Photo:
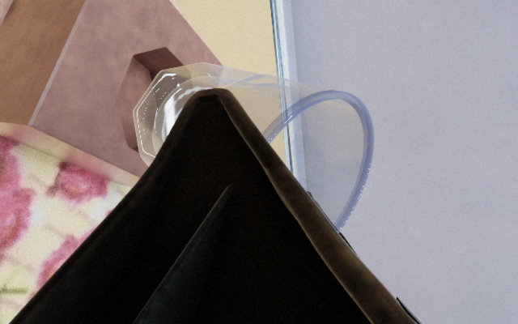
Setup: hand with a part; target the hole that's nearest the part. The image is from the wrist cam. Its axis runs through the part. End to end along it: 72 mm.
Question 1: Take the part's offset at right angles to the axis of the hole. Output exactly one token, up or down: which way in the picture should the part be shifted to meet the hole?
up
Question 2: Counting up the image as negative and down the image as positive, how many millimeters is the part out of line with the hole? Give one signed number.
+5 mm
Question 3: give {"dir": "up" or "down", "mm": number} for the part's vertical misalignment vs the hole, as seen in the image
{"dir": "down", "mm": 5}
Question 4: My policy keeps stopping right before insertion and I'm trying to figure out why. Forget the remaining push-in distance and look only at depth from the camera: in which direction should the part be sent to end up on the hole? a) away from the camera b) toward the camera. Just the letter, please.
a
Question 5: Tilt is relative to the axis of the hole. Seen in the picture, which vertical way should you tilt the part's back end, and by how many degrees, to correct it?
Up, 16°
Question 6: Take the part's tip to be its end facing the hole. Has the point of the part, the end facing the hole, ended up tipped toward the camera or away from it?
Away from it
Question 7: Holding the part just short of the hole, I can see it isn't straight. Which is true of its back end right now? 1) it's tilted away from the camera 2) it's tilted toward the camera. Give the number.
2
